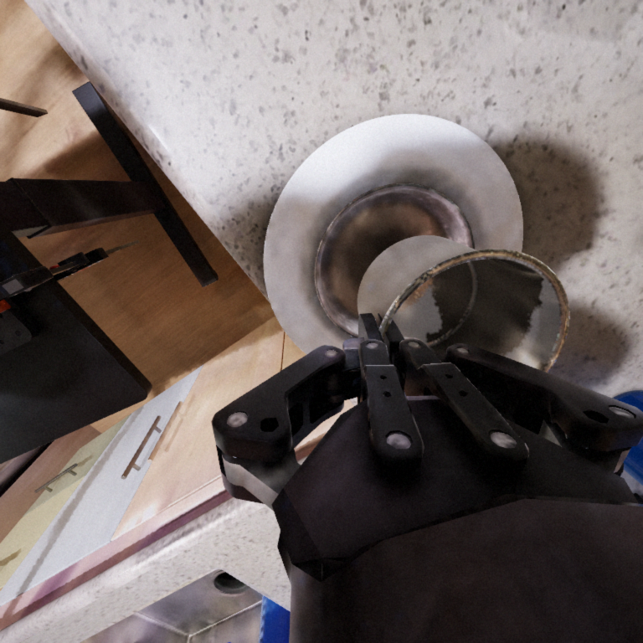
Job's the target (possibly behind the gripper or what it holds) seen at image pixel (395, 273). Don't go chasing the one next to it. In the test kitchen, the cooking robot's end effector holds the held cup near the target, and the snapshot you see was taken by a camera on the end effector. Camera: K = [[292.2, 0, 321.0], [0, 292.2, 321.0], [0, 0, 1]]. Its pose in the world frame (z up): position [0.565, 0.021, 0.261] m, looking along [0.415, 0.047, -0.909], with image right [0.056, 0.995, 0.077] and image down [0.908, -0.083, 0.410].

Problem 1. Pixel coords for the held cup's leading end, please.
(416, 297)
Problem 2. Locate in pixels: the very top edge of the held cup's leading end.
(425, 235)
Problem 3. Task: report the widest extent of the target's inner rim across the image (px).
164 px
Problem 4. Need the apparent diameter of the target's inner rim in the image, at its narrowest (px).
145 px
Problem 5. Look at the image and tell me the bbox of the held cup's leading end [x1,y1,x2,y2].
[357, 235, 475, 348]
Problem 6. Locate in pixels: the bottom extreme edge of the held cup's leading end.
(409, 349)
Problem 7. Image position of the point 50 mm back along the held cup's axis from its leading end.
(446, 324)
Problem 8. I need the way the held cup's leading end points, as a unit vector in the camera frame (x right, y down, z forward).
[-0.06, -0.41, 0.91]
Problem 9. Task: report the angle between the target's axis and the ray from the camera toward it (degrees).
24°
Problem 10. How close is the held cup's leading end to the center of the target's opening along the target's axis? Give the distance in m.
0.0245 m
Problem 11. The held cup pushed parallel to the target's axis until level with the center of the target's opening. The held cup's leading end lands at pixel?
(405, 287)
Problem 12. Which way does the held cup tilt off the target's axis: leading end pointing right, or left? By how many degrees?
Right, 1°
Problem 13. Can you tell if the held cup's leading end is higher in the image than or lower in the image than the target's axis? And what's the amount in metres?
Lower, 0.0123 m
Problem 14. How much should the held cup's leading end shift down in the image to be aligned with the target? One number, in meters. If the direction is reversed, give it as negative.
-0.0123
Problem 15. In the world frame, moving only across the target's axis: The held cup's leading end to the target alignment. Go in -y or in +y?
-y
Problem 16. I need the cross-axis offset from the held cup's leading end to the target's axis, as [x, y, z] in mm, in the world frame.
[-12.9, -9.2, 0.0]
